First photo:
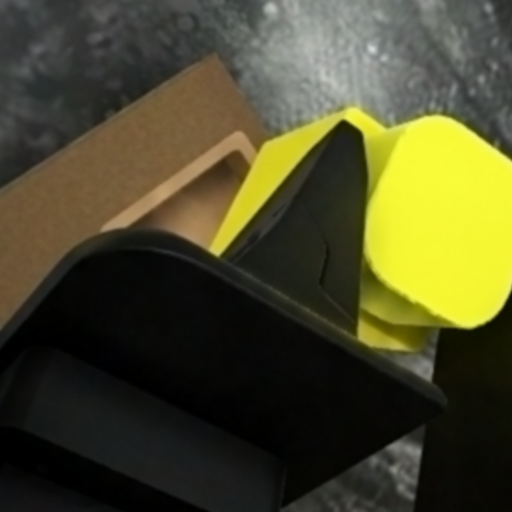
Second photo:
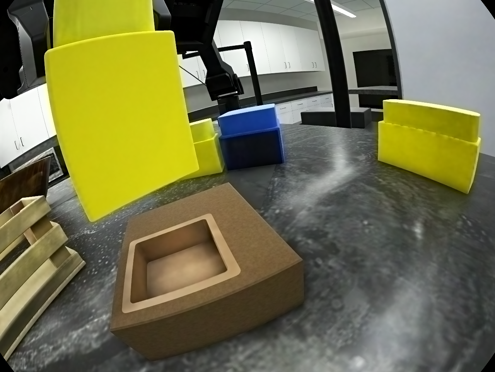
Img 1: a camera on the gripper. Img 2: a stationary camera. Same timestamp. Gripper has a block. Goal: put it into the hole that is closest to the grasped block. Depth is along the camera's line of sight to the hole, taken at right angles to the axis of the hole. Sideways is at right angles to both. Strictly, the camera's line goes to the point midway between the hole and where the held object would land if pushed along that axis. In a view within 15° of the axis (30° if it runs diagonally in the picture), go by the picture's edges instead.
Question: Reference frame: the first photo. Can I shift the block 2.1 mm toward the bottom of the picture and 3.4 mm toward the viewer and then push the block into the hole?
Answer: Not yet. Tilt the block's rear end 4° toward the bottom of the picture, pivoting on its leading end. Roll it 25° clockwise, as seen from its rear end. Then make that move, and slide it straight in.
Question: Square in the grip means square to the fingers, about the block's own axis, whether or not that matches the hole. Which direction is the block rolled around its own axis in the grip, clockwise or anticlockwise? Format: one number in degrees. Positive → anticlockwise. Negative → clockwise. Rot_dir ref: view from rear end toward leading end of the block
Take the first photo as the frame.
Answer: 1
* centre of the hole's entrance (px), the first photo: (222, 249)
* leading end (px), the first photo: (294, 242)
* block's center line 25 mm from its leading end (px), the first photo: (351, 234)
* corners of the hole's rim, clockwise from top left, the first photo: (118, 233), (237, 146), (315, 263), (207, 354)
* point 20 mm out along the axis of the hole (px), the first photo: (254, 250)
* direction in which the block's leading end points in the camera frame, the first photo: [-0.48, 0.07, 0.87]
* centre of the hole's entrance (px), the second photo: (172, 255)
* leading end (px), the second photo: (132, 181)
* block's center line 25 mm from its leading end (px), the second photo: (109, 99)
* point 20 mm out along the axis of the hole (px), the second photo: (150, 213)
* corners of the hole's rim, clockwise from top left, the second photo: (135, 243), (205, 218), (229, 270), (130, 304)
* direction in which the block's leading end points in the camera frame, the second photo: [0.14, 0.89, 0.43]
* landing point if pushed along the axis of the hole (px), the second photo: (172, 262)
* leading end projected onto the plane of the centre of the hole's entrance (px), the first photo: (235, 241)
